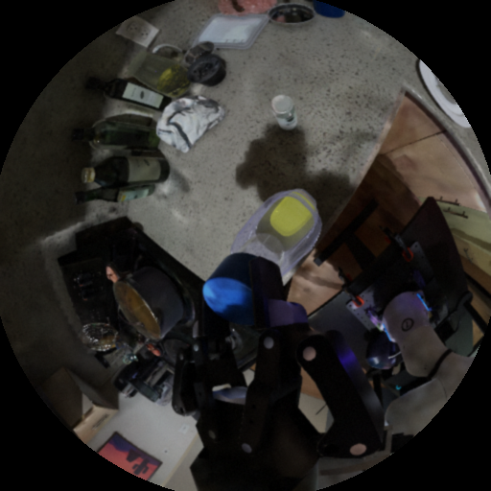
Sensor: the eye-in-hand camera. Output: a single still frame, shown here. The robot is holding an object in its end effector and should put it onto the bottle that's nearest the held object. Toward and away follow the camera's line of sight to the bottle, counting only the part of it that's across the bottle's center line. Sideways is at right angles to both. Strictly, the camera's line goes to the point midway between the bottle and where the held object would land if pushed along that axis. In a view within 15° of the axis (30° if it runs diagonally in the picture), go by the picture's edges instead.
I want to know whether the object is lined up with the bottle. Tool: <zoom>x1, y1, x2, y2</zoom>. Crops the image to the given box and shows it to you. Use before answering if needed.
<zoom>200, 220, 310, 330</zoom>
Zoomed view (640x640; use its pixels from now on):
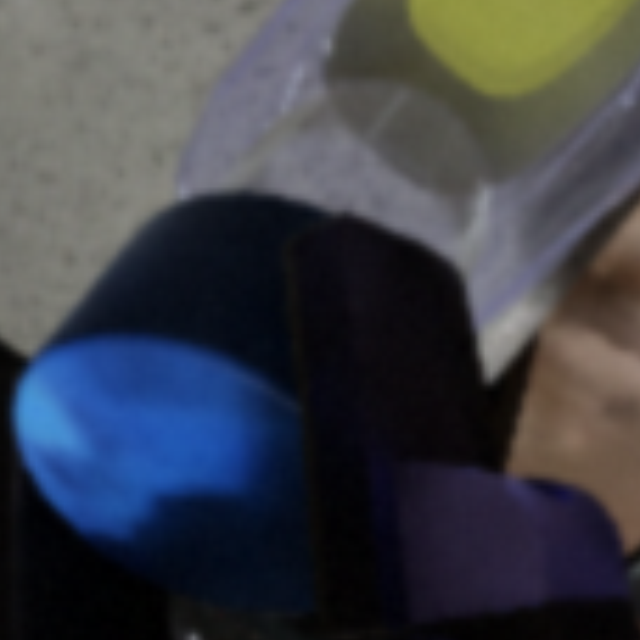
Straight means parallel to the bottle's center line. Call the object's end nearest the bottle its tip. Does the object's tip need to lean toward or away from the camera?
It needs to lean away from the camera.
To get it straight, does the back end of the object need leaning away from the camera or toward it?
Toward the camera
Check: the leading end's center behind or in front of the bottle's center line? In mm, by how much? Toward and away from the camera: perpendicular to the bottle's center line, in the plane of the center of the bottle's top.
2 mm behind
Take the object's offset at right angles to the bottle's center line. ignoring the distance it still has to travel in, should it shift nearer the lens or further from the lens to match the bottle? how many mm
nearer the lens, 2 mm
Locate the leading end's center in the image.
[280, 335]
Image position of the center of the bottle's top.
[332, 253]
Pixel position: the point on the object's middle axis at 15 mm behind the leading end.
[233, 419]
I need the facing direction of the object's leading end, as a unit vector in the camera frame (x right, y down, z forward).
[0.35, -0.49, 0.80]
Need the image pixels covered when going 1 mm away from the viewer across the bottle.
6.5
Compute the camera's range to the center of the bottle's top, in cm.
13.7 cm
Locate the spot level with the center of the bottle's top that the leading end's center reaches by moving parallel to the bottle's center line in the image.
[326, 268]
